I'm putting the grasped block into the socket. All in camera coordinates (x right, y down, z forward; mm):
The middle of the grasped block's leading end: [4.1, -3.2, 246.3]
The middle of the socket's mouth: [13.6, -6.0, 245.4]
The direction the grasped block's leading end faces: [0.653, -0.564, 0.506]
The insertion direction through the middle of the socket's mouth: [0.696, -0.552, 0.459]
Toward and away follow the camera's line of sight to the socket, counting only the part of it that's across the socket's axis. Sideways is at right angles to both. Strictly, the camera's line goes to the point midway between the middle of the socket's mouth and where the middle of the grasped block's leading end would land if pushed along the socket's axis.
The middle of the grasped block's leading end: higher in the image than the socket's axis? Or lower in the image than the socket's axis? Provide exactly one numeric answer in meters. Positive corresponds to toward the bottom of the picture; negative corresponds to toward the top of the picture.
-0.0038
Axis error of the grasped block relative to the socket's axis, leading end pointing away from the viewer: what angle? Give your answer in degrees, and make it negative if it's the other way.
3.0
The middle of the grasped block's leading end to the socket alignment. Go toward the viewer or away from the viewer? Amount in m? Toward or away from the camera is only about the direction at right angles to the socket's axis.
Toward, 0.0050 m
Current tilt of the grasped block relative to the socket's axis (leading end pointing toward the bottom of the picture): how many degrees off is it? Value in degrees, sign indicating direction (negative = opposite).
-2.1
